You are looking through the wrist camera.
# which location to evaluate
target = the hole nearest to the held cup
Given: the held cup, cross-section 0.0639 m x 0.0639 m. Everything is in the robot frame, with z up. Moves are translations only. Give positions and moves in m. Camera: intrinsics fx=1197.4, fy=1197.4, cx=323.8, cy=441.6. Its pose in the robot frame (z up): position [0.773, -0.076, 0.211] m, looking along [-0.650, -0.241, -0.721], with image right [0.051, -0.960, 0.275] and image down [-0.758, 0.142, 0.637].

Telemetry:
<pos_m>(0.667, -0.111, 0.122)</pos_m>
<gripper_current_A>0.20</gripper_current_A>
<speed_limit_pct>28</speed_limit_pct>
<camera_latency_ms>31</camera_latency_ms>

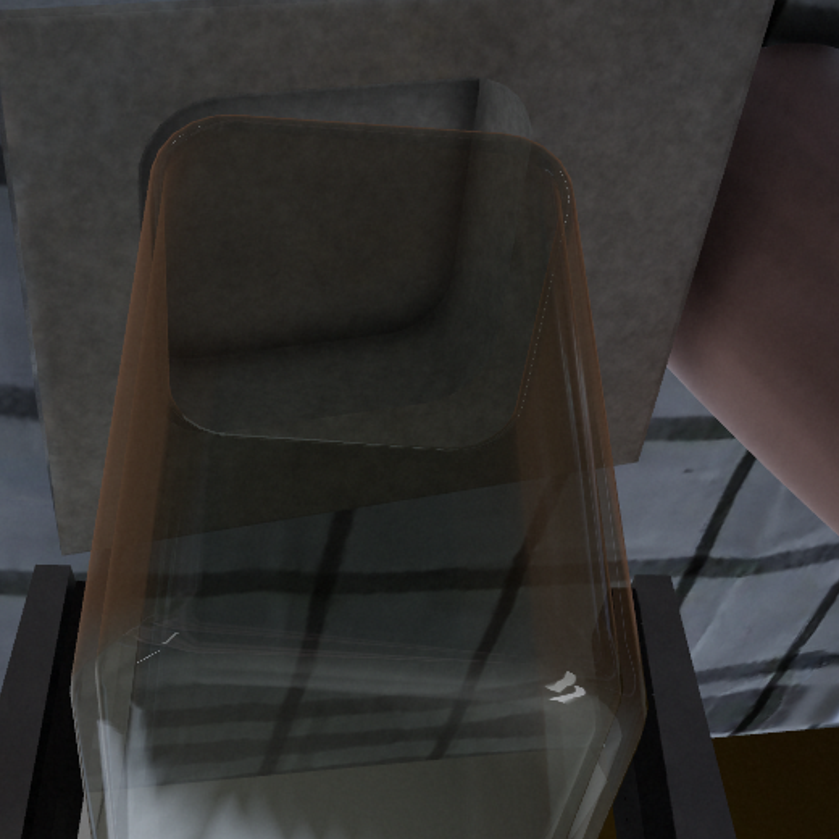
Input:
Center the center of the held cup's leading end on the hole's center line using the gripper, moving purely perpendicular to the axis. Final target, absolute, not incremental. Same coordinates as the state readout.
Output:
(0.666, -0.112, 0.122)
